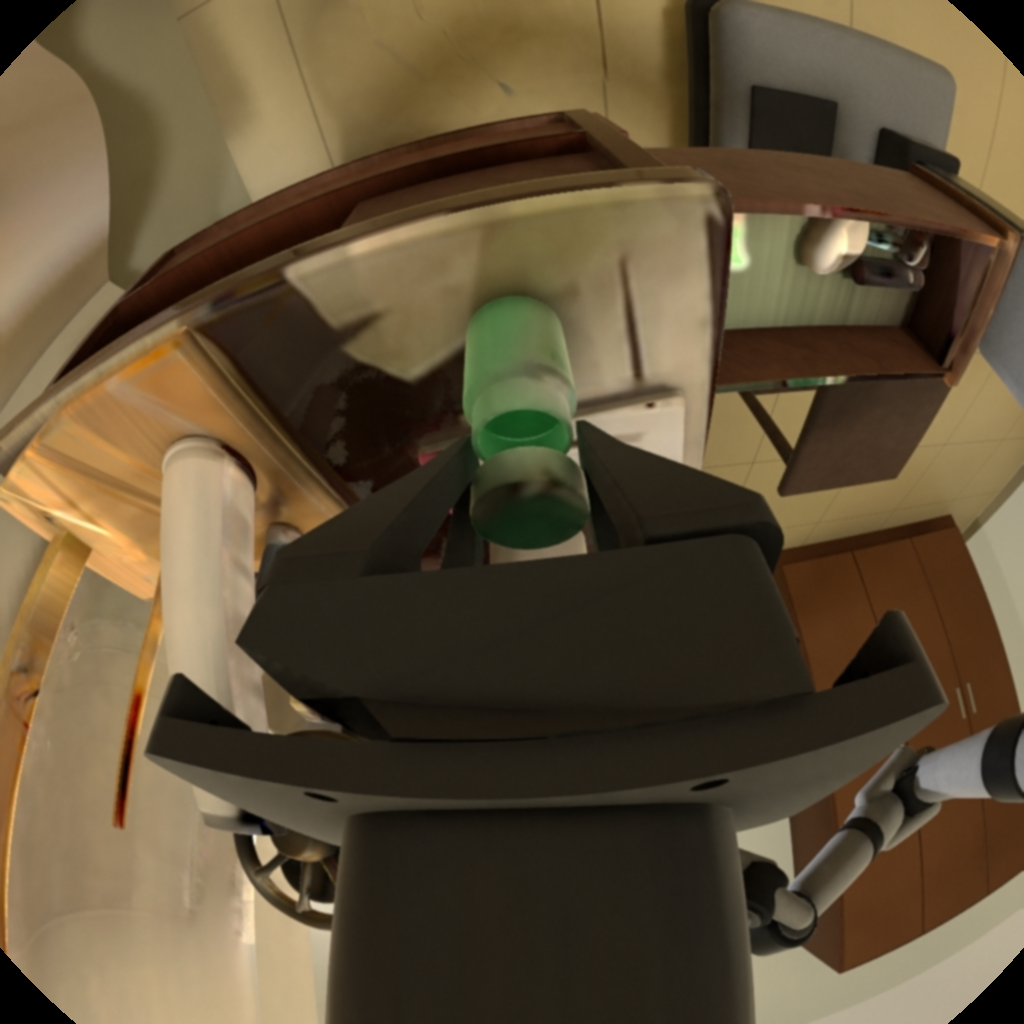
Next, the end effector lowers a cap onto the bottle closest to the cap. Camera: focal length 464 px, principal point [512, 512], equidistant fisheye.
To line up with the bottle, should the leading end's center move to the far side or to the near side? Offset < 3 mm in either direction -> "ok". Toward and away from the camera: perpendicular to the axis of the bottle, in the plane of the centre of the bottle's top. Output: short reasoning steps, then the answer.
Leading end at [528, 485], bottle at [523, 443]
Gap along the axis ≈ 3.4 mm
Pushed straight on, it lands at [527, 474]
Its miss has a component of 31.8 px to the far side
Scale that way ≈ 2.55 px/mm
Offset = 31.8 / 2.55 = 12.5 mm
Answer: Near side
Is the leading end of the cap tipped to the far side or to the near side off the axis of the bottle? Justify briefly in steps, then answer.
Leading end at [528, 485]
10 mm back along its center line: [530, 516]
If it were straight, that would be at [530, 517]
The difference has a component of 1.1 px to the near side
At about 2.21 px/mm, that's 1.1 / 2.21 = 0.5 mm
Its tail end leans asin(0.5 / 10) = 3° that way, so its leading end points to the far side
Answer: Far side
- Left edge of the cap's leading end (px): [472, 488]
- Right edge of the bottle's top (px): [574, 439]
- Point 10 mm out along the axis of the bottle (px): [525, 475]
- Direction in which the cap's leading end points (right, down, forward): [-0.02, -0.80, 0.60]
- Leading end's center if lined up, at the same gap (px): [523, 453]
